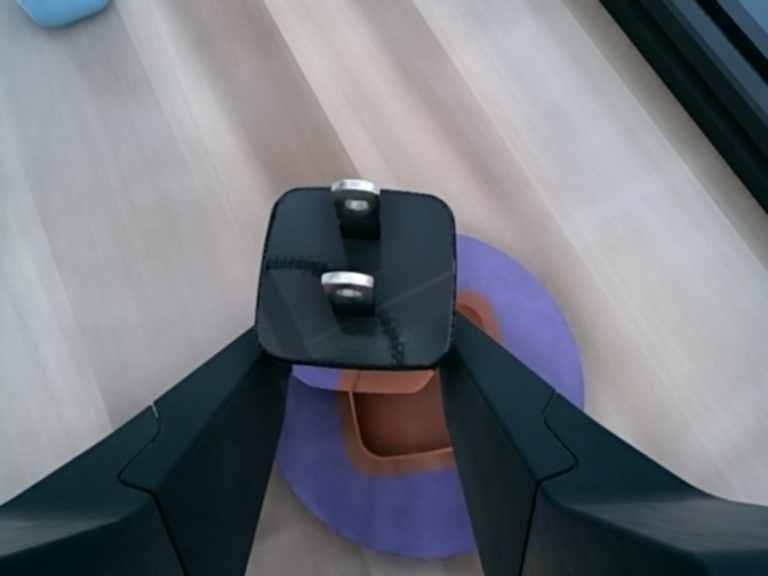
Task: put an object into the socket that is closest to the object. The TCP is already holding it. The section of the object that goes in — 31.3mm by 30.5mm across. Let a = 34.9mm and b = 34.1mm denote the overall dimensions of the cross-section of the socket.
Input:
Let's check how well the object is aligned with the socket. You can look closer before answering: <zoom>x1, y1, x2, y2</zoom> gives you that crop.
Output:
<zoom>90, 60, 560, 530</zoom>
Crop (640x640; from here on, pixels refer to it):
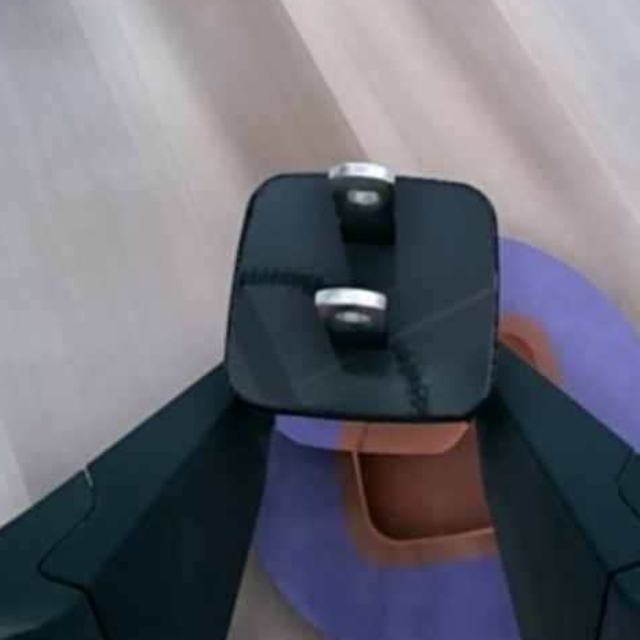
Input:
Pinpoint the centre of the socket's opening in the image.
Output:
(452, 433)
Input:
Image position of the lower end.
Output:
(376, 361)
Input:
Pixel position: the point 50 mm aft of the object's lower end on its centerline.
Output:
(358, 249)
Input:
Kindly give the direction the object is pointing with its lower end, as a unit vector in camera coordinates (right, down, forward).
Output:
[0.00, 0.29, 0.96]
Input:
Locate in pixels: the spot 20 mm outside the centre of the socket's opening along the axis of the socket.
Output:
(463, 420)
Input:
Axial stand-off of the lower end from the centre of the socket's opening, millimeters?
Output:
Hard to tell from nearly end-on: about 0 to 10 mm. A look from the side would settle it.
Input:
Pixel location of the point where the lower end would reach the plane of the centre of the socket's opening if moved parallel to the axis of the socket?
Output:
(377, 367)
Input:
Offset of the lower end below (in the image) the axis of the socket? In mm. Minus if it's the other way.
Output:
-11.6
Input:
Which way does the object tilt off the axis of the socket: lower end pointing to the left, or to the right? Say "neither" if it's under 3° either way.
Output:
neither
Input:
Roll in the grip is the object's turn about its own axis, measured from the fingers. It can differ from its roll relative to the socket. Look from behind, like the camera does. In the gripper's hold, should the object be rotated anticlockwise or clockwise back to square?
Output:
It should be rotated anticlockwise by 6 degrees.
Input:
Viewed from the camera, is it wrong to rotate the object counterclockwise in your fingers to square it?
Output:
No
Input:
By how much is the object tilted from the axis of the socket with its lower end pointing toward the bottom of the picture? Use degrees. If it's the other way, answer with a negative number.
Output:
1
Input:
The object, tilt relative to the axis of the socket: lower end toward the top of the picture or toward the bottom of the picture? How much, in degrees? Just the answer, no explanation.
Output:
down, 1°
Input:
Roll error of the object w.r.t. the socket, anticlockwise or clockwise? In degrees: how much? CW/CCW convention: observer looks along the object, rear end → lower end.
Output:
clockwise, 13°
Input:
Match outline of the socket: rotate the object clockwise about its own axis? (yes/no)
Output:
no
